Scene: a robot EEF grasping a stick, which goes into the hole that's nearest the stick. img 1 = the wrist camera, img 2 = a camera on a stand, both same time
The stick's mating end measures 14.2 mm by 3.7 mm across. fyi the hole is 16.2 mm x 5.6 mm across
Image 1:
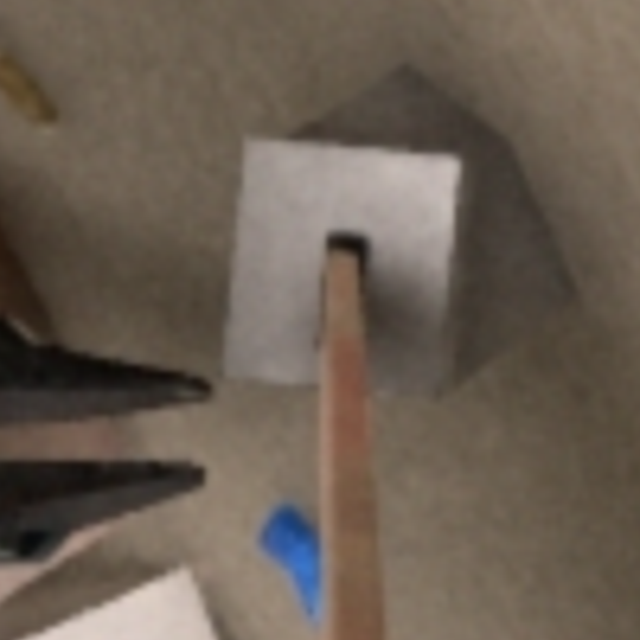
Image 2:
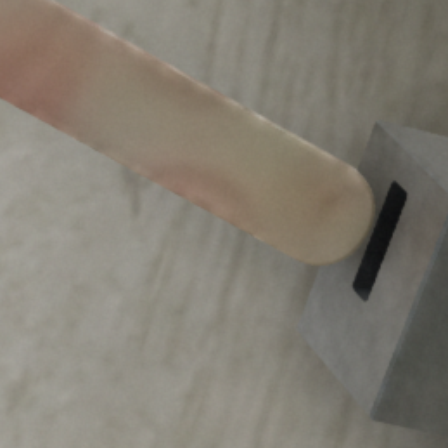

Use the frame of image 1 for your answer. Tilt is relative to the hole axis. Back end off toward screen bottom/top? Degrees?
Toward screen bottom, 13°
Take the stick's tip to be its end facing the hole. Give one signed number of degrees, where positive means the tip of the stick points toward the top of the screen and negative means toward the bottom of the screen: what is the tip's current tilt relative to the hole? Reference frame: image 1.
13
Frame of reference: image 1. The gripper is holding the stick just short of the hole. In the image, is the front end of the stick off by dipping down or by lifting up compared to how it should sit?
up
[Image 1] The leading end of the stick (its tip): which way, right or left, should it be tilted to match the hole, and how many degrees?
Right, 8°
